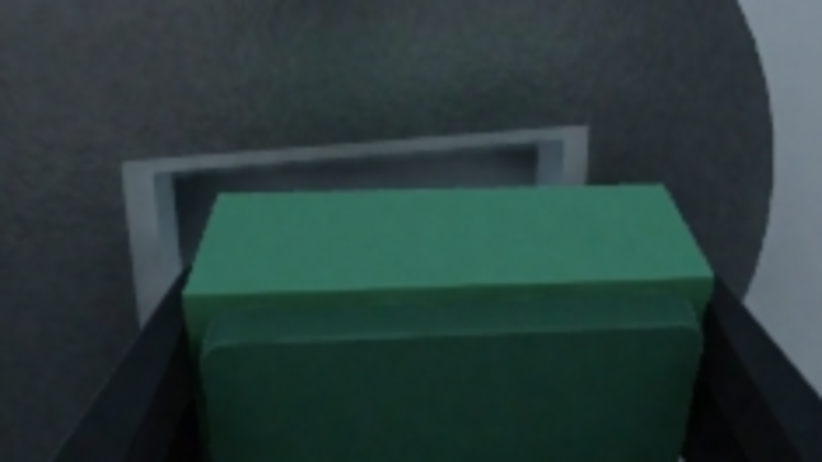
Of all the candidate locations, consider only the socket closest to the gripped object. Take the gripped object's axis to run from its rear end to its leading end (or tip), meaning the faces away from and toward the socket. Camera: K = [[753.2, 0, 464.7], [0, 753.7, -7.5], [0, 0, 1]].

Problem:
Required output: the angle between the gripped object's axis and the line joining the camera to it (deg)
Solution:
42
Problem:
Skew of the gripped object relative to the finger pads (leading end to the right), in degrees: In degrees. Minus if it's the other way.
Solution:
-1
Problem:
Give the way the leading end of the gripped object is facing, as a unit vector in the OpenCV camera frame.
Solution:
[-0.09, -0.36, 0.93]
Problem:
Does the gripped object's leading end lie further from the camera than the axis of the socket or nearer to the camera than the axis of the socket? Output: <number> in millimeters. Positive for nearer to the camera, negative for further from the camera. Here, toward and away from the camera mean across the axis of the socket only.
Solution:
4.4
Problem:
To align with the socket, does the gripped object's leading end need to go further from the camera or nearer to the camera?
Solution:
Further
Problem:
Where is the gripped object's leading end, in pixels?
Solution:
(444, 276)
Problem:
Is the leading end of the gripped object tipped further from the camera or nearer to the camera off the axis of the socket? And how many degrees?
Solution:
5 deg nearer
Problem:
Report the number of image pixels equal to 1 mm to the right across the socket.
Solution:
5.9
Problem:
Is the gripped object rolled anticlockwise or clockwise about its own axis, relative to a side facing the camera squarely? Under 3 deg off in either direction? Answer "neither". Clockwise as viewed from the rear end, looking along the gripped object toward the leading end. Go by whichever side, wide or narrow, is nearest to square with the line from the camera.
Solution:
Clockwise
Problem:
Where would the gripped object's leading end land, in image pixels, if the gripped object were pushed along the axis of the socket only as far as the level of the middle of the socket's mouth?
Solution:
(425, 212)
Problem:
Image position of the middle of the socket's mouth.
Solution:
(371, 249)
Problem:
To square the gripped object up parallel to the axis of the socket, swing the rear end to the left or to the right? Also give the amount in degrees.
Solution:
7 deg right
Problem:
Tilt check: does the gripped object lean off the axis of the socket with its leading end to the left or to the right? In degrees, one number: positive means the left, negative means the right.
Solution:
-7
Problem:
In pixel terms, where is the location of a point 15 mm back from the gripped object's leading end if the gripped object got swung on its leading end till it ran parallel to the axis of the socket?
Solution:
(464, 347)
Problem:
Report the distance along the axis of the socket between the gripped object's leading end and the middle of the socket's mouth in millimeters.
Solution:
18.0 mm
